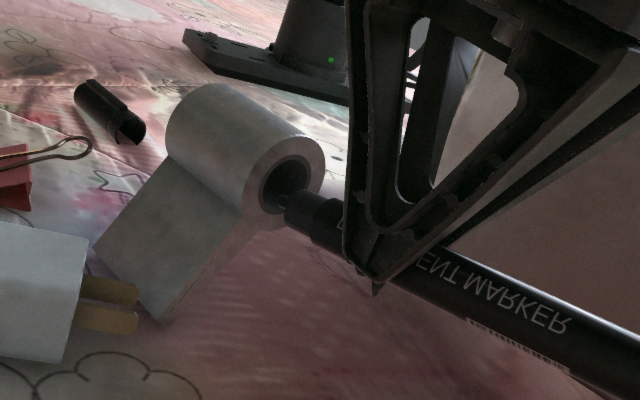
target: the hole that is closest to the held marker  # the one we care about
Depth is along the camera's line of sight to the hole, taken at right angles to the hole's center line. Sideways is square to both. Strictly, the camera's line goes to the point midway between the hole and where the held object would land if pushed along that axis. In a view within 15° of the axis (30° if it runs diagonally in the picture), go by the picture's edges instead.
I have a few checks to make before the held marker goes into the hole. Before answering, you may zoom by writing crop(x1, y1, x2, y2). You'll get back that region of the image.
crop(210, 120, 380, 290)
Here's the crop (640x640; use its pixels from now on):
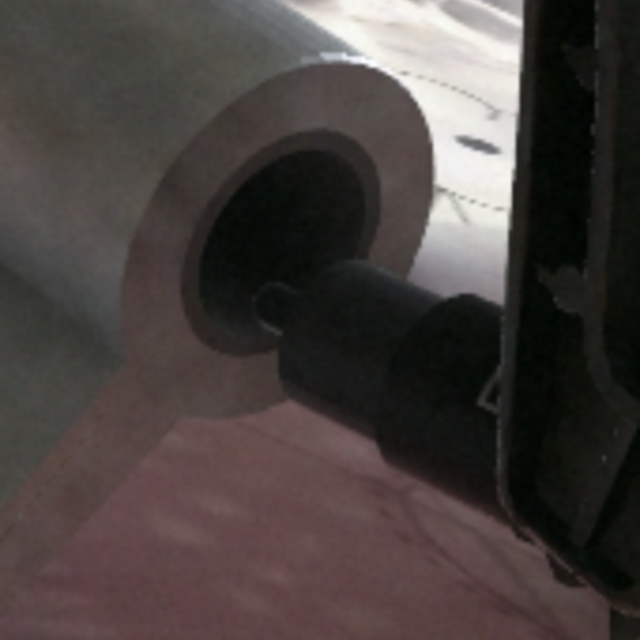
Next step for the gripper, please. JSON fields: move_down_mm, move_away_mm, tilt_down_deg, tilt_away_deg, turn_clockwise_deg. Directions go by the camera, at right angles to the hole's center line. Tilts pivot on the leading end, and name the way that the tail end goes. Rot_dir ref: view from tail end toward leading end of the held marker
{"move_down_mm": -4.4, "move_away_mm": 1.2, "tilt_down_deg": 9, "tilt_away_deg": -2, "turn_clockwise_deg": 0}
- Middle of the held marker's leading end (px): (258, 298)
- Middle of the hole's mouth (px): (283, 244)
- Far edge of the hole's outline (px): (336, 285)
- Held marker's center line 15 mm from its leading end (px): (407, 370)
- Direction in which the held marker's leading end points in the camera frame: [-0.75, -0.34, 0.57]
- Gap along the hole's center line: 2.2 mm
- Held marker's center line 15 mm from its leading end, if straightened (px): (387, 395)
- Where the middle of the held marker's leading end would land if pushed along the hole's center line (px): (241, 285)
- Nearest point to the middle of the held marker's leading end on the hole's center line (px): (301, 257)
